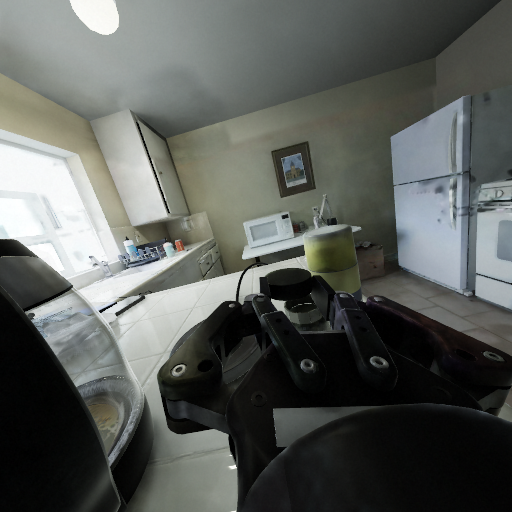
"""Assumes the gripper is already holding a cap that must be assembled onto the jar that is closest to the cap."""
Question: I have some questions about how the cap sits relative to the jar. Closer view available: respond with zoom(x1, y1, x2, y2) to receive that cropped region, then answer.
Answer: zoom(250, 260, 350, 360)
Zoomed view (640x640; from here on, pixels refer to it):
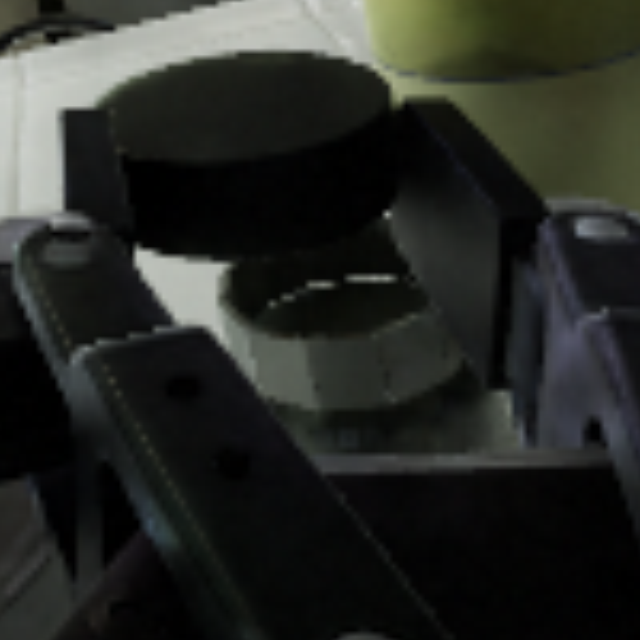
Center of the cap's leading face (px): (245, 190)
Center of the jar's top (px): (338, 272)
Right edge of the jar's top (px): (465, 249)
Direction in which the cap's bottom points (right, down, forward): [0.17, 0.96, 0.24]
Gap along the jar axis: 20.1 mm
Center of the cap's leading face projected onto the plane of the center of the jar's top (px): (274, 310)
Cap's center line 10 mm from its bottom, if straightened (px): (231, 128)

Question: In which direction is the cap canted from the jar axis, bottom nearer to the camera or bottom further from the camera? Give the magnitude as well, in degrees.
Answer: 0 deg

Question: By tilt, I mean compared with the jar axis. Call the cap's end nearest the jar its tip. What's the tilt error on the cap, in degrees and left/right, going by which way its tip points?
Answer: 5° left

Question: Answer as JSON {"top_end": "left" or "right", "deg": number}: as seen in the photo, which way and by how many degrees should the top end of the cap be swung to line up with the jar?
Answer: {"top_end": "left", "deg": 5}

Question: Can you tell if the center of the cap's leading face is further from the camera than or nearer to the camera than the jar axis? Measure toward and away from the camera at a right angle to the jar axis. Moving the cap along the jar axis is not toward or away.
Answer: Nearer
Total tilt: 5 deg
